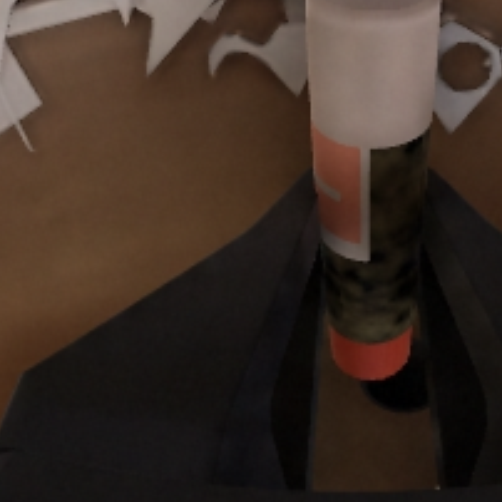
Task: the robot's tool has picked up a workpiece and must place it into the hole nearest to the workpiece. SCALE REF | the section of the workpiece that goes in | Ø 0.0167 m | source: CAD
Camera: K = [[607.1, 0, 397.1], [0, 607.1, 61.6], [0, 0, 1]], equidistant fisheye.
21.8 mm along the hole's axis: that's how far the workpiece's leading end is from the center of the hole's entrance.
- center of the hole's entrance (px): (403, 373)
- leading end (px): (370, 350)
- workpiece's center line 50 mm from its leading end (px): (371, 174)
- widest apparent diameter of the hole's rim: 82 px
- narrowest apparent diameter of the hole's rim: 69 px
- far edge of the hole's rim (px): (404, 340)
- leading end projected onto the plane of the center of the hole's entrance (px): (370, 393)
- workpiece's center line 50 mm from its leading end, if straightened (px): (370, 188)

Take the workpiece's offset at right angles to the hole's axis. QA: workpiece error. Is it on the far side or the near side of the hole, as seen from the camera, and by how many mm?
Near side, 6.0 mm

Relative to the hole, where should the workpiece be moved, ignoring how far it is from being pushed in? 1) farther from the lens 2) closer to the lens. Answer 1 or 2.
1

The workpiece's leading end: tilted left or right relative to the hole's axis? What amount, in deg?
0 degrees

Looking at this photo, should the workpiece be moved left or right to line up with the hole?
It should be moved right.

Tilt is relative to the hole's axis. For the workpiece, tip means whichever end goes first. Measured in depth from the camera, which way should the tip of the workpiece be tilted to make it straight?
Away from the camera
